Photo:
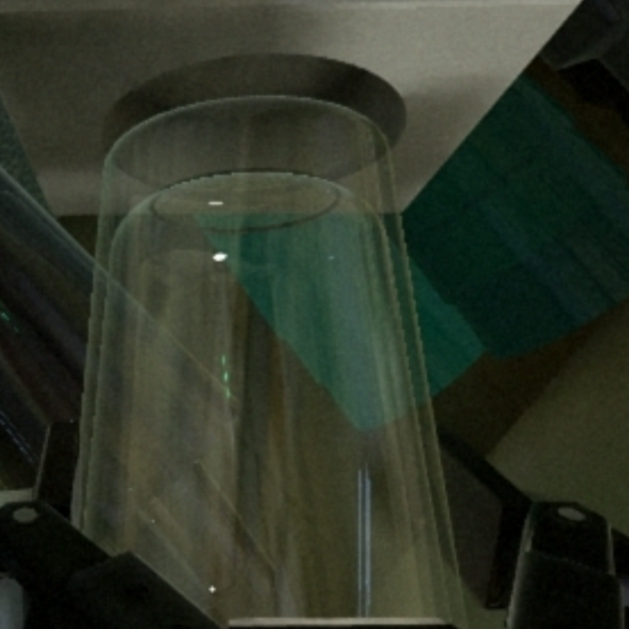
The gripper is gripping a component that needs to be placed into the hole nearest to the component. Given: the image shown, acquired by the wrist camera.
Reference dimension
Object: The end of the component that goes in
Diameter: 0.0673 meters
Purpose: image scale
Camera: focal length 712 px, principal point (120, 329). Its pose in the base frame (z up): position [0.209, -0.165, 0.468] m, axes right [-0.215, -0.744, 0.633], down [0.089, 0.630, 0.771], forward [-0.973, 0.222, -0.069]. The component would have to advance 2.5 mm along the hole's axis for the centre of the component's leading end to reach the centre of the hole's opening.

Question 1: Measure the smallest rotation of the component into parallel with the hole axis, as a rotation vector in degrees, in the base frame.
[-1, 3, -2]
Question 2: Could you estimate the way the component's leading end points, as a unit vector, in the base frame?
[-0.23, -0.59, -0.78]
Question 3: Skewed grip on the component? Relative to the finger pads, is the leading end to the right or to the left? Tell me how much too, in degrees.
Left, 1°
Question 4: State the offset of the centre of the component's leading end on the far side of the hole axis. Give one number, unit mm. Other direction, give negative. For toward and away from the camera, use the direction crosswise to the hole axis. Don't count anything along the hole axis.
0.9
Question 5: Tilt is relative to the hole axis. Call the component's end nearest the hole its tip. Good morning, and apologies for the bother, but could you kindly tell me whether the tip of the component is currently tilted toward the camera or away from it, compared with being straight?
Toward
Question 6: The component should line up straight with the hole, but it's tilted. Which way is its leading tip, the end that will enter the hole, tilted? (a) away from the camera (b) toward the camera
b
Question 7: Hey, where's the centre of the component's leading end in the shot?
(241, 152)
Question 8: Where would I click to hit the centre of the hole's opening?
(247, 140)
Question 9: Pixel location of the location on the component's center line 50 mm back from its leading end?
(247, 368)
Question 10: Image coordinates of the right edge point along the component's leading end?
(378, 142)
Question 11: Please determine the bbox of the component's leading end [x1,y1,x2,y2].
[110, 90, 380, 196]
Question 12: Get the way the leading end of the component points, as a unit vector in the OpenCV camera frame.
[-0.01, -0.99, 0.15]
